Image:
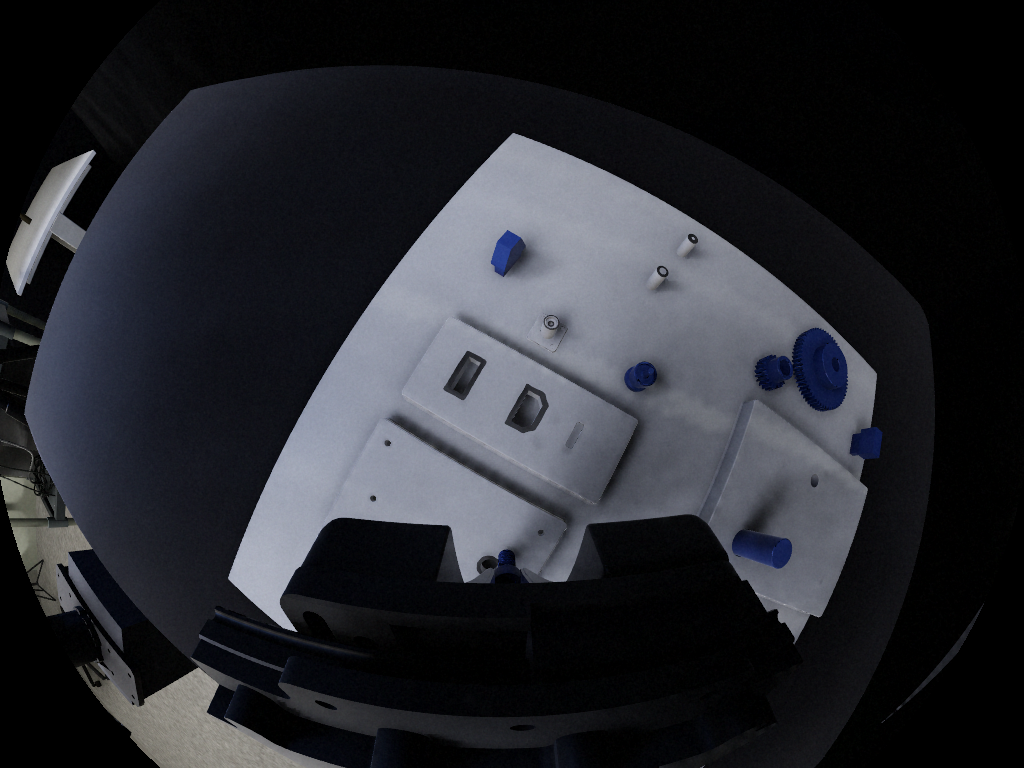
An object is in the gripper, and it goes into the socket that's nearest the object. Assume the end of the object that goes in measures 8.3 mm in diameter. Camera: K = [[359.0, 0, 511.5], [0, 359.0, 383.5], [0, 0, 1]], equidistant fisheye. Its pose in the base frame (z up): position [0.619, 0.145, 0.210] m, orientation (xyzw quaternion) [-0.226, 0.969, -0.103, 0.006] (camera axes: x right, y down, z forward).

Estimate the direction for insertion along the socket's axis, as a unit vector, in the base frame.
[0.00, 0.00, -1.00]
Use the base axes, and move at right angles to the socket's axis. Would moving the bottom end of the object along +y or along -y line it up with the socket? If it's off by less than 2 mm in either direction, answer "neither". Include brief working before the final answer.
Move right ≈ -8.6 mm, along [-0.90, -0.43, 0.00]
Move to the far side ≈ 6.7 mm, along [-0.43, 0.90, 0.00]
y: -8.6 × -0.43 + 6.7 × 0.9 = 9.7 mm
So: +y
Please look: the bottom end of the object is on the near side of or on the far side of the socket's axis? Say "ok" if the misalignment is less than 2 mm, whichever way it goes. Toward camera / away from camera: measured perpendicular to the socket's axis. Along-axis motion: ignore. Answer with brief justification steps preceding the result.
Leading end at [506, 556], socket at [489, 567]
Gap along the axis ≈ 1.2 mm
Pushed straight in, it lands at [506, 555]
Its miss has a component of 12.3 px to the near side
Scale that way ≈ 1.83 px/mm
Offset = 12.3 / 1.83 = 6.7 mm
So: Near side
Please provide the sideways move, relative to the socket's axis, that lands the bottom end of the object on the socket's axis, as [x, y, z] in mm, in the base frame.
[4.9, 9.7, 0.0]
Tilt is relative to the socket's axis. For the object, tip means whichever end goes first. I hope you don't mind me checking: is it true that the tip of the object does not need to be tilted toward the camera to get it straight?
Yes
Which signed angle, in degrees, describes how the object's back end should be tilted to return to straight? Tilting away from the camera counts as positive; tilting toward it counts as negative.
-12°
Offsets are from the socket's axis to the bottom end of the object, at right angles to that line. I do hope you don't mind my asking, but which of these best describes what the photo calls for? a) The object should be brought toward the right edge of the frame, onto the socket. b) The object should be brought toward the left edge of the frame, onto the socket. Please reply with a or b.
b
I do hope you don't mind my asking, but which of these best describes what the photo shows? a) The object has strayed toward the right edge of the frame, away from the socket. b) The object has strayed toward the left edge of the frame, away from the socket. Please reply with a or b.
a
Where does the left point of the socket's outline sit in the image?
[480, 567]
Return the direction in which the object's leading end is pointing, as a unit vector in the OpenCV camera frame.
[-0.03, -0.01, 1.00]
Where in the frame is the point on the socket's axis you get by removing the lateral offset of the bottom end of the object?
[489, 568]
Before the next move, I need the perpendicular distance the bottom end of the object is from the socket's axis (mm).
10.9 mm
